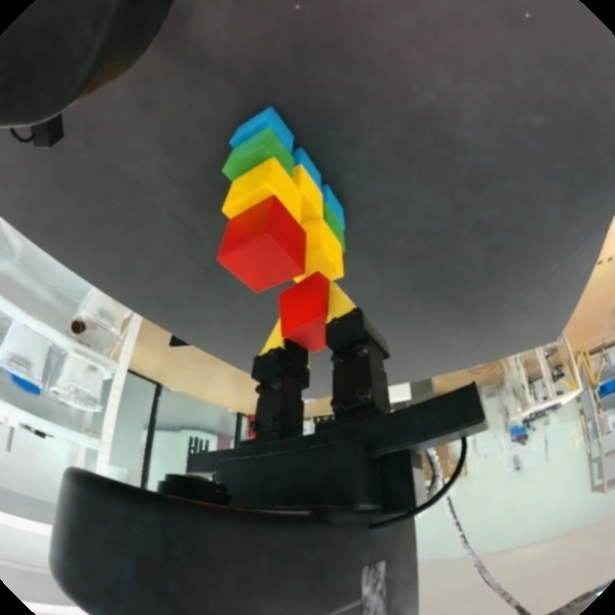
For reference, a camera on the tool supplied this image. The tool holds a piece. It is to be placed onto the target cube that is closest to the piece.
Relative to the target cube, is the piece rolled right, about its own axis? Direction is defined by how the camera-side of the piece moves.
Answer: No

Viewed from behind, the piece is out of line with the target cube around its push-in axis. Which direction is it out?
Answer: Counterclockwise

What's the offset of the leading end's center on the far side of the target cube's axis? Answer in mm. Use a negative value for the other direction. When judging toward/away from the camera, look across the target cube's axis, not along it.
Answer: 4.3

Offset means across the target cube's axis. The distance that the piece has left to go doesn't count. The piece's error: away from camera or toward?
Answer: Away from the camera.

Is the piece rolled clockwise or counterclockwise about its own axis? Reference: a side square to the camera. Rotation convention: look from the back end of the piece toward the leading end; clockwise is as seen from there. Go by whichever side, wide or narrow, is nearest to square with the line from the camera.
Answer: Counterclockwise

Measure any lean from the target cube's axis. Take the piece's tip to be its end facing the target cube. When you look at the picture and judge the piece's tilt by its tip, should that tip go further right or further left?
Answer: The tip should go further right.

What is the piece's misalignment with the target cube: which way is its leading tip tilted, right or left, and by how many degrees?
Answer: Left, 7 degrees
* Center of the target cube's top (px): (312, 271)
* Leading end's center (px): (313, 293)
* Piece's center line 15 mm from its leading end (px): (316, 313)
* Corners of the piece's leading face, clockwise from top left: (277, 293), (318, 269), (346, 292), (309, 313)
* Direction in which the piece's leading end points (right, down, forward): [-0.10, -0.82, 0.57]

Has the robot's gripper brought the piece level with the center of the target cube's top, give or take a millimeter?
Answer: No
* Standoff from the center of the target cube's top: 13.9 mm
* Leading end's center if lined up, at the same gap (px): (311, 288)
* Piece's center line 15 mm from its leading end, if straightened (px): (312, 314)
